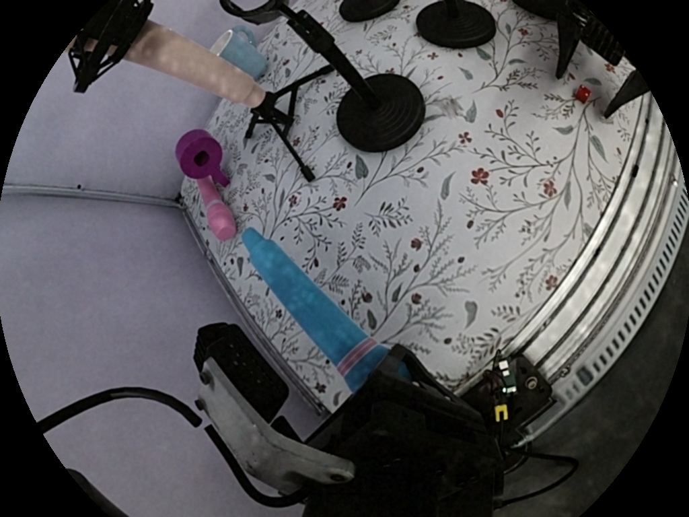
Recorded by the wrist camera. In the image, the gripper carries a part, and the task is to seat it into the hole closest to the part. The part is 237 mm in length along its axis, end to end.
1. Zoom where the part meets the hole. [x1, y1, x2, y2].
[120, 110, 330, 320]
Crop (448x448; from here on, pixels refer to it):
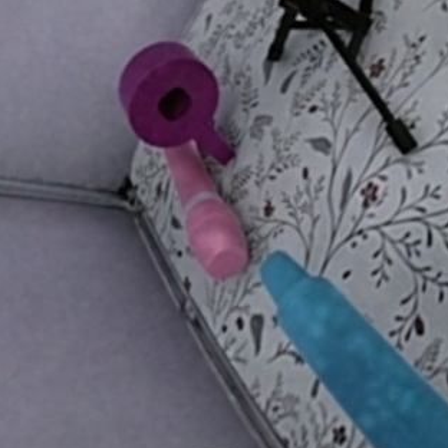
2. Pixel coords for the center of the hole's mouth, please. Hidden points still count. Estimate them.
(175,104)
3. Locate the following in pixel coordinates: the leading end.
(273,264)
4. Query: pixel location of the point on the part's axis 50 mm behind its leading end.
(321,322)
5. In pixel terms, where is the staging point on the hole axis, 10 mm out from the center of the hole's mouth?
(178,109)
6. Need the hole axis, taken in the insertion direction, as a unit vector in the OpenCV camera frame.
[-0.67, -0.65, 0.36]
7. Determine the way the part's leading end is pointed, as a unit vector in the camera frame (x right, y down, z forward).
[-0.67, -0.58, 0.46]
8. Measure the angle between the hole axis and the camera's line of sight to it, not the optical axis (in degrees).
28.6 degrees
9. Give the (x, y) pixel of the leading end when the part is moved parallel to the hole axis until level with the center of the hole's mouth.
(164,108)
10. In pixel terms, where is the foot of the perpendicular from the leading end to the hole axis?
(289,256)
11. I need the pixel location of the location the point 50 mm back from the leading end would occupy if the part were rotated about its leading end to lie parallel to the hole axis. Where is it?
(324,329)
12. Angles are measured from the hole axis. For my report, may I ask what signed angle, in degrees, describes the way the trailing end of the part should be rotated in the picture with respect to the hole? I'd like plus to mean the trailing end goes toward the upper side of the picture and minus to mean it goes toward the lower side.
-6.8°
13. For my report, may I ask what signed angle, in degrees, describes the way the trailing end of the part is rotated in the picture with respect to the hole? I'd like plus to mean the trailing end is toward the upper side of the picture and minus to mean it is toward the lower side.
+6.8°
